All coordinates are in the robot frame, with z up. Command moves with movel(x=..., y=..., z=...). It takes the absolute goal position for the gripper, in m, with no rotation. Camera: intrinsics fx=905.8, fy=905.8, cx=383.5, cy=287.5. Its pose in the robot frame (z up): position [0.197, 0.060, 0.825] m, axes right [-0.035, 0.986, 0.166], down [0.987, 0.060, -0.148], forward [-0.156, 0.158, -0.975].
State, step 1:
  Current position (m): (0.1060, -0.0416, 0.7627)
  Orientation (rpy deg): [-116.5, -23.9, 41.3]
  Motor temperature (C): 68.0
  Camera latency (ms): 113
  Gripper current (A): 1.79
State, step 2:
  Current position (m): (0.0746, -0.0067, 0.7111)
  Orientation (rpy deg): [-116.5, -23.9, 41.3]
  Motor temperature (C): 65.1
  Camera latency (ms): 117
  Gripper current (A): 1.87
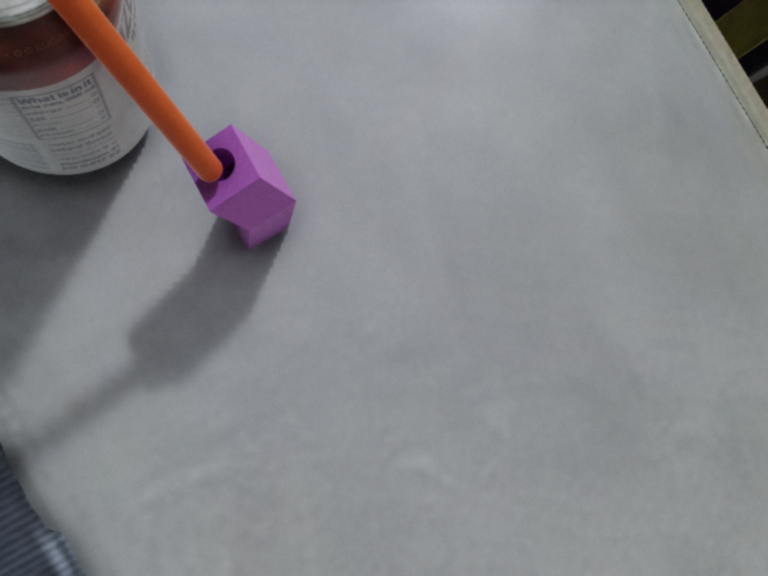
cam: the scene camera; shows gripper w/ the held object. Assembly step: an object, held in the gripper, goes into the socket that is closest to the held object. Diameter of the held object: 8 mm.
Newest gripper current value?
1.87 A
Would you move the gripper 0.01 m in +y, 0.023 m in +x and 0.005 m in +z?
movel(x=0.0976, y=0.0033, z=0.7161)
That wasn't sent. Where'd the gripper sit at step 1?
(0.1060, -0.0416, 0.7627)
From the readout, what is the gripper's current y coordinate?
-0.0067 m
